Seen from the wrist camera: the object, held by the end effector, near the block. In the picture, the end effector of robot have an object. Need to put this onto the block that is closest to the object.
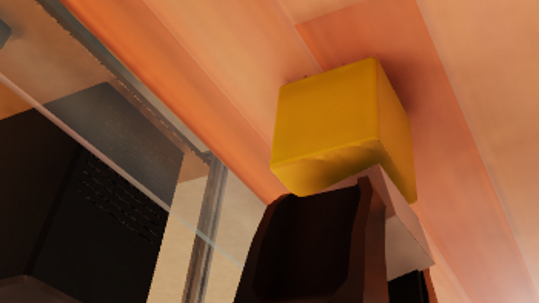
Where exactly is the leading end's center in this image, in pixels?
(347, 215)
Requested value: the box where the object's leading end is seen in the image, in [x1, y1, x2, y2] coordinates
[268, 162, 418, 259]
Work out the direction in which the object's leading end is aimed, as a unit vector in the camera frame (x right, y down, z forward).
[-0.22, -0.72, 0.66]
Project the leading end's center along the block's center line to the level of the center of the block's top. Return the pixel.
(348, 193)
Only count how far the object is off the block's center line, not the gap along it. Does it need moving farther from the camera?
No.
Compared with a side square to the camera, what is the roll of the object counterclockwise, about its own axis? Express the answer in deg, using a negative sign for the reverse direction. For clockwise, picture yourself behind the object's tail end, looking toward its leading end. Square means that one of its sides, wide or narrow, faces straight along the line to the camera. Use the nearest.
+16.2
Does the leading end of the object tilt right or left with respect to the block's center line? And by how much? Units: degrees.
Left, 13.4°
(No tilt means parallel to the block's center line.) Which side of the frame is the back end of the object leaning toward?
Right
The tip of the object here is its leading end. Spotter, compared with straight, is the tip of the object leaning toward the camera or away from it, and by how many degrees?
Away from the camera, 1.9°
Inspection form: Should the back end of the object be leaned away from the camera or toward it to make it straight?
The back end should be leaned 1.9° away from the camera.
